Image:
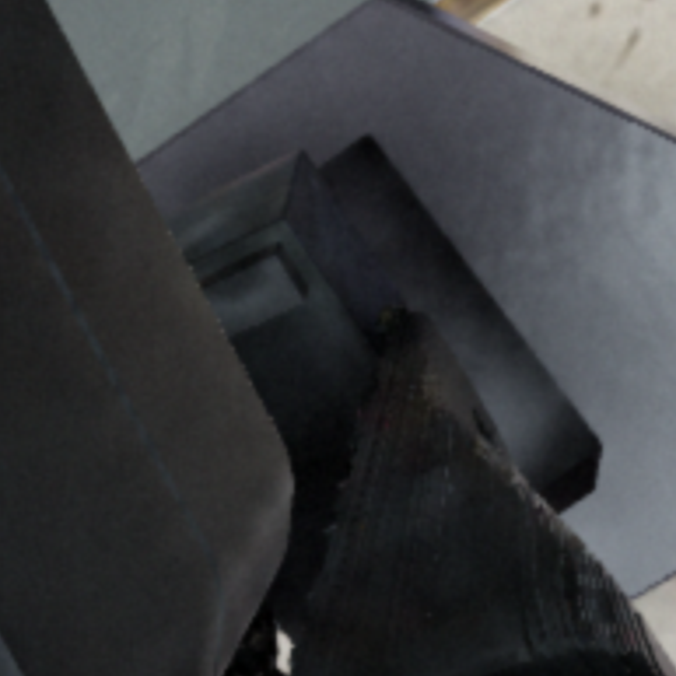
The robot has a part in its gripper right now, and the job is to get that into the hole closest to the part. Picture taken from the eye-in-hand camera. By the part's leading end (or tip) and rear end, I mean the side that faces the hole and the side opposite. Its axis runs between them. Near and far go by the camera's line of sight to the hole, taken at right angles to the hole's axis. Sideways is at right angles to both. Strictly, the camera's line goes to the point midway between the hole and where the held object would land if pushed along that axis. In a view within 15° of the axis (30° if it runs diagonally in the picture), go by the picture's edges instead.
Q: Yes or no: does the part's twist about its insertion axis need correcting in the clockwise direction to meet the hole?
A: No
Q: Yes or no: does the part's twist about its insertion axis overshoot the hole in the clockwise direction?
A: Yes
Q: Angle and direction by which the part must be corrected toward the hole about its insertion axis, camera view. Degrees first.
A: 8° counterclockwise
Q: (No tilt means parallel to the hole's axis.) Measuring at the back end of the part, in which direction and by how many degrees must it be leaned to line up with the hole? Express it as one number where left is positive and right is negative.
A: +13°
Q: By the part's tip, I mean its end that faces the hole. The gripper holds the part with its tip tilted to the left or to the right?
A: The tip is tilted to the left.
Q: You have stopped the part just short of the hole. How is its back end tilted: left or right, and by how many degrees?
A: Right, 13°
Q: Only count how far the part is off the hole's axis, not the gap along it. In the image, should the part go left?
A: No
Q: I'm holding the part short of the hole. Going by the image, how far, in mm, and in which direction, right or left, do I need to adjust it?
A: 9 mm, right
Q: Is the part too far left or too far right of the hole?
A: left
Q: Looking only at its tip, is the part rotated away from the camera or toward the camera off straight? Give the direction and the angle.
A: Toward the camera, 10°
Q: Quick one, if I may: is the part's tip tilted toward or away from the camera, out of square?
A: Toward
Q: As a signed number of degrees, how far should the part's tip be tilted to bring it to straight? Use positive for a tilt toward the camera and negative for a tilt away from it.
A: -10°
